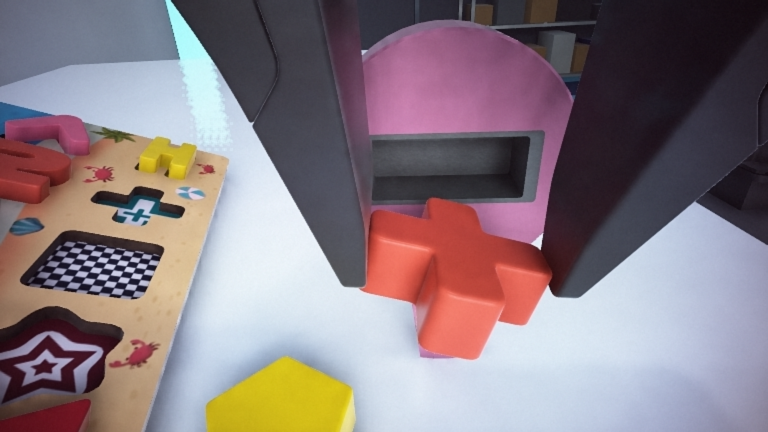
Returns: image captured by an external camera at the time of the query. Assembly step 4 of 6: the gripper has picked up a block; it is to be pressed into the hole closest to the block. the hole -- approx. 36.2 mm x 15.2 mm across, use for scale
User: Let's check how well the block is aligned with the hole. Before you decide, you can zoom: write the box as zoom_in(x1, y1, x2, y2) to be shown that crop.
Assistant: zoom_in(280, 70, 620, 410)
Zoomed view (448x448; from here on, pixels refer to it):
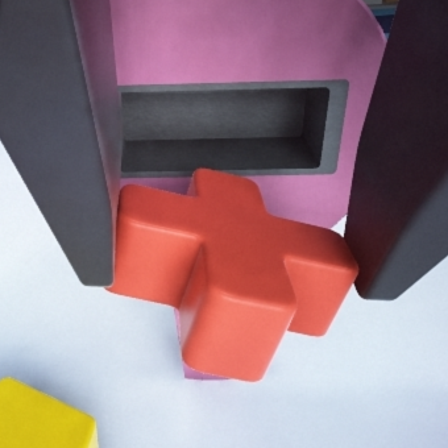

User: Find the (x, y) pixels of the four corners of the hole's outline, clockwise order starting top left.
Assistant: (115, 92), (330, 87), (319, 168), (119, 172)

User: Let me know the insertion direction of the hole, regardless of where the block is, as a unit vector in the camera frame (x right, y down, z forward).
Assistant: [0.03, -0.48, 0.88]

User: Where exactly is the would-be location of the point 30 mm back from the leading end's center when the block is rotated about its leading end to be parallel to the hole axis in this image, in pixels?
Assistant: (237, 328)

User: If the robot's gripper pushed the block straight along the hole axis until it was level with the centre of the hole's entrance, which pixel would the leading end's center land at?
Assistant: (209, 173)

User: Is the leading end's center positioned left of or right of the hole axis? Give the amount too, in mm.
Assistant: left, 3.5 mm

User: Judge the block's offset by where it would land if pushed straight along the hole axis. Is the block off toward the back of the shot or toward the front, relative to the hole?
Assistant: Toward the back

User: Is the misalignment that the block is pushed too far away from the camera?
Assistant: Yes

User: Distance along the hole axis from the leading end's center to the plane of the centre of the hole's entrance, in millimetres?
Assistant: 10.7 mm

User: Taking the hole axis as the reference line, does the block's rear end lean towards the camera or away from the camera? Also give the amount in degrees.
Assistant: towards, 1 degree

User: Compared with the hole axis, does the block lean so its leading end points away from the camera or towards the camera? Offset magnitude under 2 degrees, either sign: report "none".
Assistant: none

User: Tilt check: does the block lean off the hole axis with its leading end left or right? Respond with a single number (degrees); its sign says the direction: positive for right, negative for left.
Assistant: 0

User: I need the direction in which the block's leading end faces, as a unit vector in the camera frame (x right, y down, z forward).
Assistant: [0.04, -0.47, 0.88]

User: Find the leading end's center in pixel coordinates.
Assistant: (214, 203)

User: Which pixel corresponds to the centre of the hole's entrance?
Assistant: (220, 131)

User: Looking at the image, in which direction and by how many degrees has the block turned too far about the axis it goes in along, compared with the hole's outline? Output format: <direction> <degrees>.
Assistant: clockwise 16

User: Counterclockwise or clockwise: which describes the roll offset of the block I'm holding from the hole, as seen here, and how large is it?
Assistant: Clockwise, 16°.

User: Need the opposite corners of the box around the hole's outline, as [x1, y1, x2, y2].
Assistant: [115, 87, 330, 172]

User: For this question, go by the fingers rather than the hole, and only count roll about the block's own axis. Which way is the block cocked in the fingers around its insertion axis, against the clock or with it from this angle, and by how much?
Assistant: With the clock, 11°

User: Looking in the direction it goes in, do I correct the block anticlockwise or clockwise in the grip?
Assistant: anticlockwise

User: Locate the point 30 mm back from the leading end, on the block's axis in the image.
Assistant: (236, 325)

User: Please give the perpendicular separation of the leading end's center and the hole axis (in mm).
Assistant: 8.4 mm
